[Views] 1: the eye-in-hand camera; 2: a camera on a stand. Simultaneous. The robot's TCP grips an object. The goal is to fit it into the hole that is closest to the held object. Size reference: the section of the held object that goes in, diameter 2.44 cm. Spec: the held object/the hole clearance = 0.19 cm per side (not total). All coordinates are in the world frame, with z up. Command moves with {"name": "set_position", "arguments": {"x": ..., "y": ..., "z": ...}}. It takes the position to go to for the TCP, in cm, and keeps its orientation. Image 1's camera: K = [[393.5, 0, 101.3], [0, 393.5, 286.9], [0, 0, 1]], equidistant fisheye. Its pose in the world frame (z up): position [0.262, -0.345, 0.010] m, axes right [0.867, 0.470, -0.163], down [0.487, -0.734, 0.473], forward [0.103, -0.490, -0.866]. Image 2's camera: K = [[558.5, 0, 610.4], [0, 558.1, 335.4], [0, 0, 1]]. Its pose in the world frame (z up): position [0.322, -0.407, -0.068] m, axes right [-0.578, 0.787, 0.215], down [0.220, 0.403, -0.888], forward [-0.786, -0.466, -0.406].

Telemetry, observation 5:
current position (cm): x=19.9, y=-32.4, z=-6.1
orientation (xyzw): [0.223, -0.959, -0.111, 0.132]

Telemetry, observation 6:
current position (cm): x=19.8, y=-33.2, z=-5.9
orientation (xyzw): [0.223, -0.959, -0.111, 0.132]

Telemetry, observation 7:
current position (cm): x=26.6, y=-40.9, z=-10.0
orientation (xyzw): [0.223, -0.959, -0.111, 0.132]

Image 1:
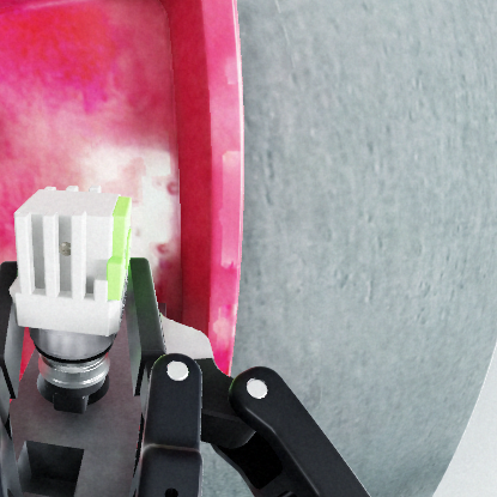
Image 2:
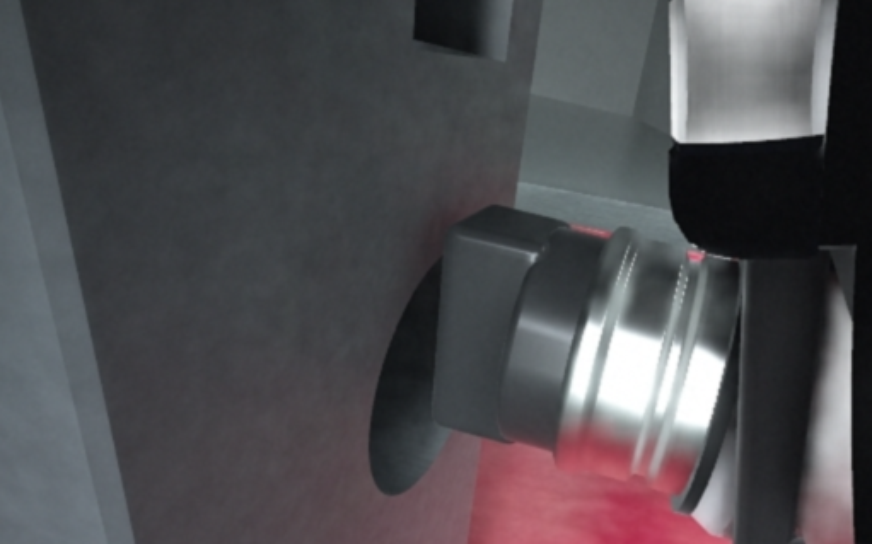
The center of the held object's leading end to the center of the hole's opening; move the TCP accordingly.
{"name": "set_position", "arguments": {"x": 26.5, "y": -41.2, "z": -10.9}}
